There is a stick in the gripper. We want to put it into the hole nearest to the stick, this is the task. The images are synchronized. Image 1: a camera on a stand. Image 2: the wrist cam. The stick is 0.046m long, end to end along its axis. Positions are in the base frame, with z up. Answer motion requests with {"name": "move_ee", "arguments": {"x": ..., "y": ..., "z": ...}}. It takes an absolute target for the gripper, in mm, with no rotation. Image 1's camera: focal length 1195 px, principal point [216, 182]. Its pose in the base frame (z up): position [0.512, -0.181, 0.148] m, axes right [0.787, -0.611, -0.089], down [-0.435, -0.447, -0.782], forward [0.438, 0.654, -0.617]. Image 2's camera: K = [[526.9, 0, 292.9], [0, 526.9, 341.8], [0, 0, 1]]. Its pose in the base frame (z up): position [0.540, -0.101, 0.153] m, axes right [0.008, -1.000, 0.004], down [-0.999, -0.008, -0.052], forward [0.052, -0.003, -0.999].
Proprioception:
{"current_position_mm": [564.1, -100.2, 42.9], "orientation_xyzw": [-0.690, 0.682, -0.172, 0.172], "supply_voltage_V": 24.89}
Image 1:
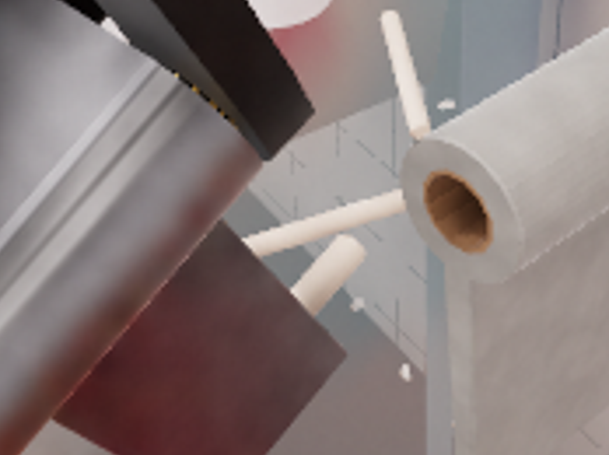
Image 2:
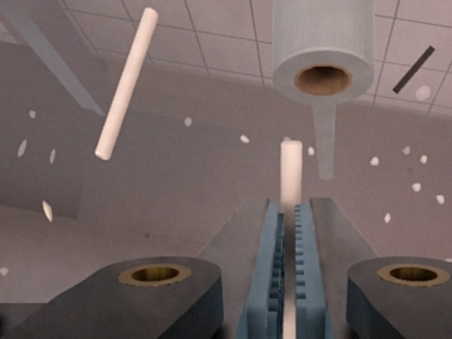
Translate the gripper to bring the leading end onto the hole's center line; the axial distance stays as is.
{"name": "move_ee", "arguments": {"x": 564.1, "y": -106.2, "z": 44.9}}
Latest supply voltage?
24.89 V
